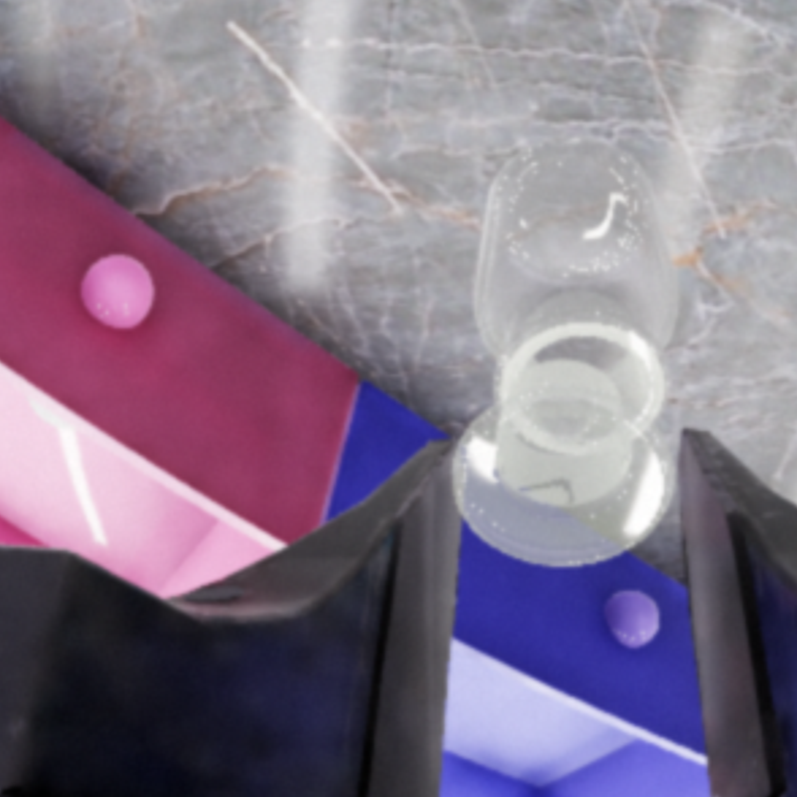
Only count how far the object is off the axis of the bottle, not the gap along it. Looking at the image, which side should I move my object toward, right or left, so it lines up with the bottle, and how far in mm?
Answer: Right, 4.0 mm
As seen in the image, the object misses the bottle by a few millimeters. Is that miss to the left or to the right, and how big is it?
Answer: To the left, 4.0 mm
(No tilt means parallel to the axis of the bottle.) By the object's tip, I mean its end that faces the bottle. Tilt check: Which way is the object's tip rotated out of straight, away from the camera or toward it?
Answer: The tip is rotated 4° away from the camera.
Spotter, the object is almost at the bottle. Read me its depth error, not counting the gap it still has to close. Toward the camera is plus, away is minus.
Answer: -2.4 mm
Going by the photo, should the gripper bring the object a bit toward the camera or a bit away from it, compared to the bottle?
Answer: A bit toward the camera, 2.4 mm.
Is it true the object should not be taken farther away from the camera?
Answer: Yes
